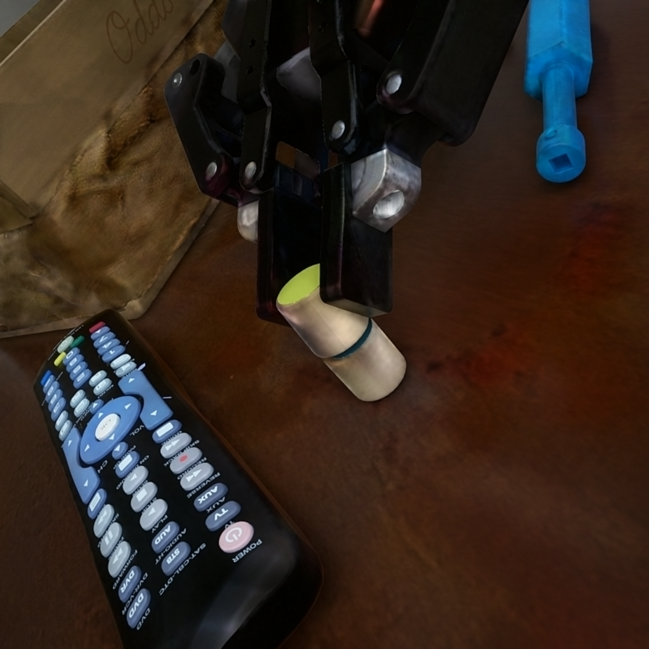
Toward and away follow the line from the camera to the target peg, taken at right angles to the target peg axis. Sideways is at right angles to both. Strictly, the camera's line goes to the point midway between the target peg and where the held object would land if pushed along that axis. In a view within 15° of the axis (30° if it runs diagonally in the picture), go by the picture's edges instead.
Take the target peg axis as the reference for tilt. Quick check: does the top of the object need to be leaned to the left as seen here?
Yes.
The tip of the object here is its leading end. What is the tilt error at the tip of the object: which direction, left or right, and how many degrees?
Left, 3°
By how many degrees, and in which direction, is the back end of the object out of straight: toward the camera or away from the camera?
6°, away from the camera
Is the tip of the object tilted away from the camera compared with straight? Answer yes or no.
no
